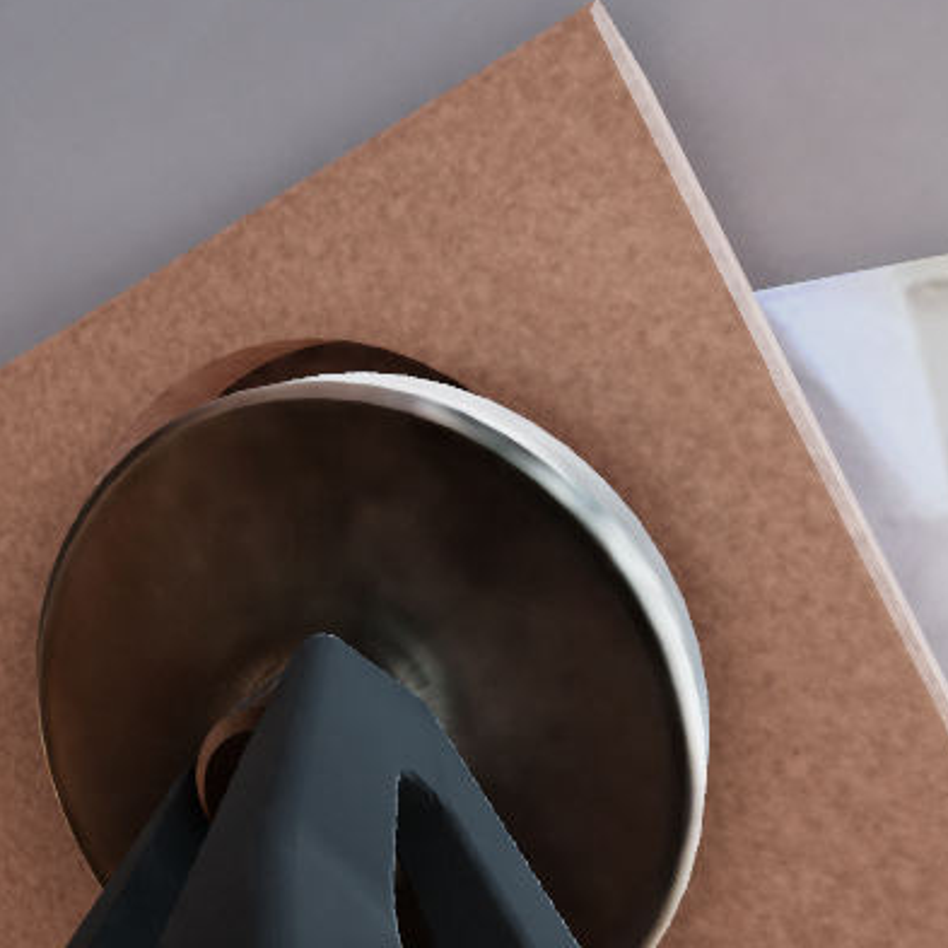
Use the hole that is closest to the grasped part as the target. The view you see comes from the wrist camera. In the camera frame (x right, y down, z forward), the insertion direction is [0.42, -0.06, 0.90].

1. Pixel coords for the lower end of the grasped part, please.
x=370, y=689
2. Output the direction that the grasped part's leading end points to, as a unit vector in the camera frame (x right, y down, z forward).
[0.38, -0.11, 0.92]
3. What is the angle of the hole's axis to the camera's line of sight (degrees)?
29°
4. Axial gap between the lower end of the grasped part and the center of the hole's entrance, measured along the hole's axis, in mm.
7.9 mm
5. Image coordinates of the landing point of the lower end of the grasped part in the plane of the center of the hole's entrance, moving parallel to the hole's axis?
x=395, y=669
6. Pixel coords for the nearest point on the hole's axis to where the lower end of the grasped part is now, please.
x=281, y=648
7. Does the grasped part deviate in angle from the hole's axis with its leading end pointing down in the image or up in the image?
Up
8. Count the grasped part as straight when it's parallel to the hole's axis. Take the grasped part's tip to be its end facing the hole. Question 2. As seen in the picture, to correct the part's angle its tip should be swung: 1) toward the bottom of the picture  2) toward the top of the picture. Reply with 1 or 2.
1
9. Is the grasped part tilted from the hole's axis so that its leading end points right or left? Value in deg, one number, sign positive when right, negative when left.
-3
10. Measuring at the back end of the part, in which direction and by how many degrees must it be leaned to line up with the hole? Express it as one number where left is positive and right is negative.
+3°
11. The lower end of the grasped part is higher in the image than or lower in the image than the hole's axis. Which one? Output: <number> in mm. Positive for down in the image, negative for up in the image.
3.3
